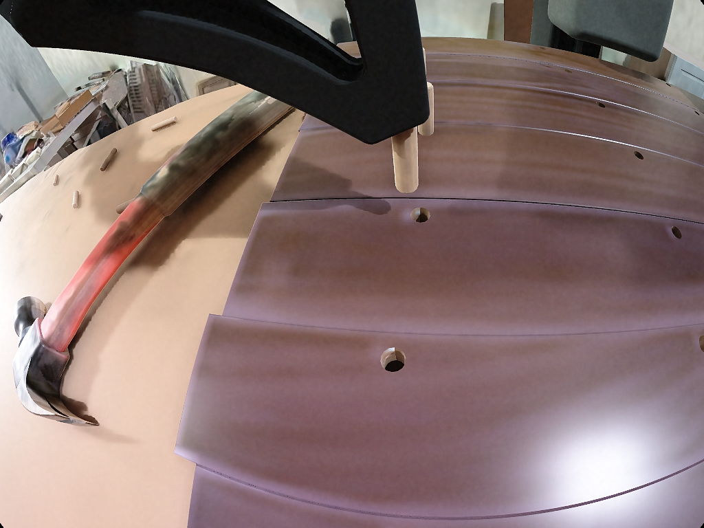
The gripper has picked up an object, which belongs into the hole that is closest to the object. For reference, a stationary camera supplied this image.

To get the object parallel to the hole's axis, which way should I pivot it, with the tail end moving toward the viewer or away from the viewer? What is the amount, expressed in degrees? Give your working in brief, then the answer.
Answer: Lower end at [406, 187]
10 mm back along its center line: [405, 154]
If it were straight, that would be at [404, 156]
The difference has a component of 1.9 px away from the viewer
At about 2.69 px/mm, that's 1.9 / 2.69 = 0.7 mm
Its tail end leans asin(0.7 / 10) = 4° that way, so its lower end points toward the viewer
=> 4 degrees toward
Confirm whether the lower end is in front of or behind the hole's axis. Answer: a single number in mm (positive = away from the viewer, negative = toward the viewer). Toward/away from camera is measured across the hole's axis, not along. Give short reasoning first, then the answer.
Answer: Lower end at [406, 187], hole at [420, 214]
Gap along the axis ≈ 10.5 mm
Pushed straight in, it lands at [408, 214]
Its miss has a component of 0.5 px away from the viewer
Scale that way ≈ 2.76 px/mm
Offset = 0.5 / 2.76 = 0.2 mm
=> 0.2
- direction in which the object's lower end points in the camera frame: [0.16, 0.57, 0.80]
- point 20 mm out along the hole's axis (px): [419, 158]
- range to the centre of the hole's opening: 8.4 cm
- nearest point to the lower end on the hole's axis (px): [420, 187]
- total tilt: 4 degrees
